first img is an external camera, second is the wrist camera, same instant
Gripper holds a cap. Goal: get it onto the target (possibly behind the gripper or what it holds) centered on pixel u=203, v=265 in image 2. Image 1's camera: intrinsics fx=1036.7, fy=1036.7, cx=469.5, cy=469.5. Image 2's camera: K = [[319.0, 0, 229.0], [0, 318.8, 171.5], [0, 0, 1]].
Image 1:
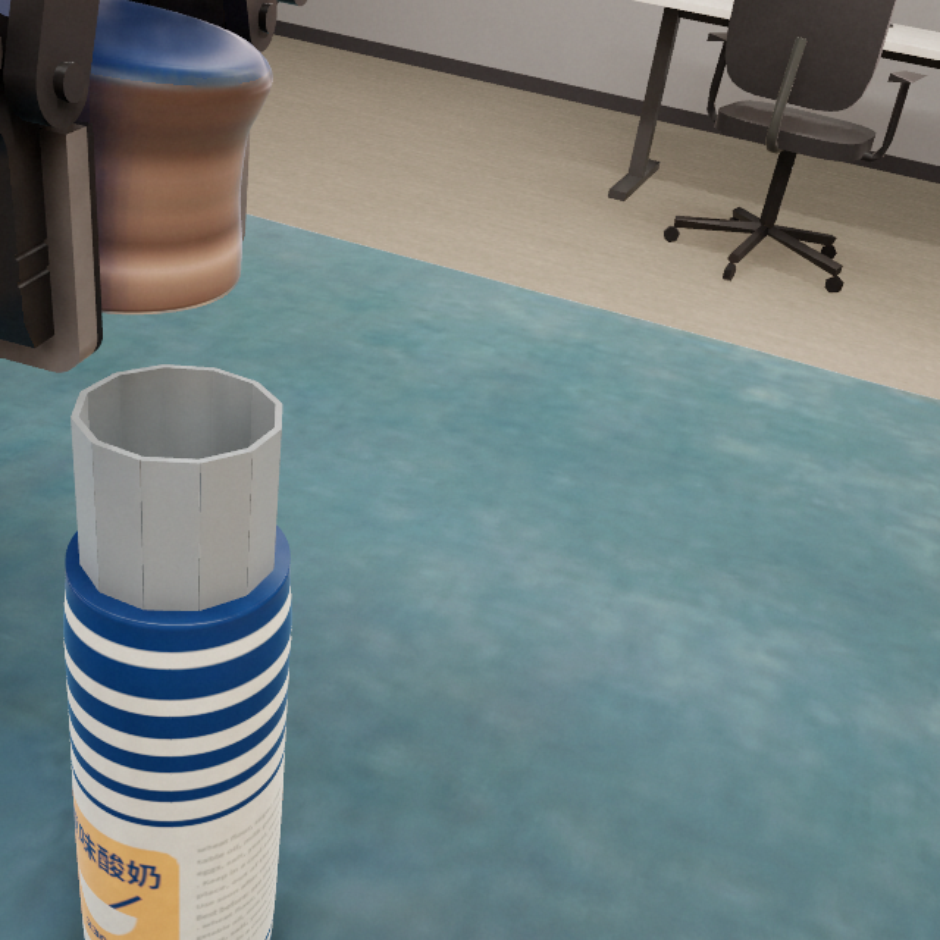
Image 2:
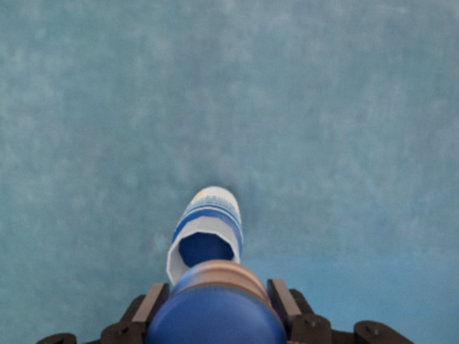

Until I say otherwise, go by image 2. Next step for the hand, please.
Tilt the cap's tail end 4.8 deg to the far side, pivoting on its leading end. Move the cap 1.07 cm left and 0.82 cm to the near side. Then slide it straight on.
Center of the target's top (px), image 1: (180, 410)
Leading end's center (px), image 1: (104, 254)
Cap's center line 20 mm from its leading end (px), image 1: (109, 141)
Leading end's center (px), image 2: (219, 312)
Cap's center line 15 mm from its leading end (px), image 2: (218, 328)
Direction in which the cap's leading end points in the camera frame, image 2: [0.00, 0.02, 1.00]
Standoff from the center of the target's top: 3.30 cm
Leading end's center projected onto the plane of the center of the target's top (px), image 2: (220, 281)
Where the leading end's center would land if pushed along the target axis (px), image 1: (110, 419)
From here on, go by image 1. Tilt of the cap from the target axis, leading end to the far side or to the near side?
Far side
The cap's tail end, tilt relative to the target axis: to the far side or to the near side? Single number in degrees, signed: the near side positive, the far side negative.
2.3
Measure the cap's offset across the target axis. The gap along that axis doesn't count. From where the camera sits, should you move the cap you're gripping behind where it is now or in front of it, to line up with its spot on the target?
Behind
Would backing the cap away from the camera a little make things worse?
No
